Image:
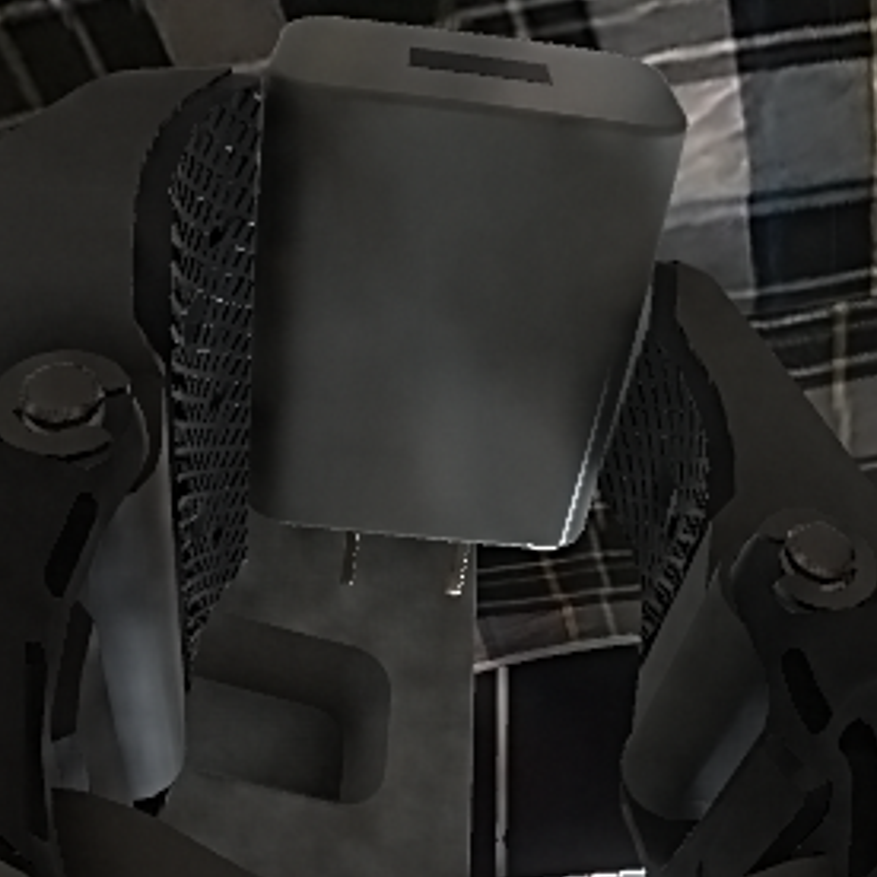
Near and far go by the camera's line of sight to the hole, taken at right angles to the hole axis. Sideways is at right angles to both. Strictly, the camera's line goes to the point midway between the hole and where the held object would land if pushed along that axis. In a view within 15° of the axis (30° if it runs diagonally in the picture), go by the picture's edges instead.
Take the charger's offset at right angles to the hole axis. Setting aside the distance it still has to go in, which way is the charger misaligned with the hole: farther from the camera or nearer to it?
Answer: Farther

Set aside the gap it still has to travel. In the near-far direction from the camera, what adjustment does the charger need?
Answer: Move it nearer the camera.

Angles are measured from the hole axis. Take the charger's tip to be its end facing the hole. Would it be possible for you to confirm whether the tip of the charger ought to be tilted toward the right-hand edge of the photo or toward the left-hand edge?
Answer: It ought to be tilted toward the left-hand edge.

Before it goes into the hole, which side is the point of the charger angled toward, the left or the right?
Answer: It's angled toward the right.

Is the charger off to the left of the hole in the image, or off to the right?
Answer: It's off to the right.

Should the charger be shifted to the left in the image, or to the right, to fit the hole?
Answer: It should be shifted to the left.

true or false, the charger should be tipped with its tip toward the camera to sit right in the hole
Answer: false

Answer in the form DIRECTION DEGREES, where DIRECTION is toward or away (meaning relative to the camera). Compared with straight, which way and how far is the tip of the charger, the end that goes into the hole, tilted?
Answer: toward 5

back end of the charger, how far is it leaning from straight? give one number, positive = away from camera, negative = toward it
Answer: +5°
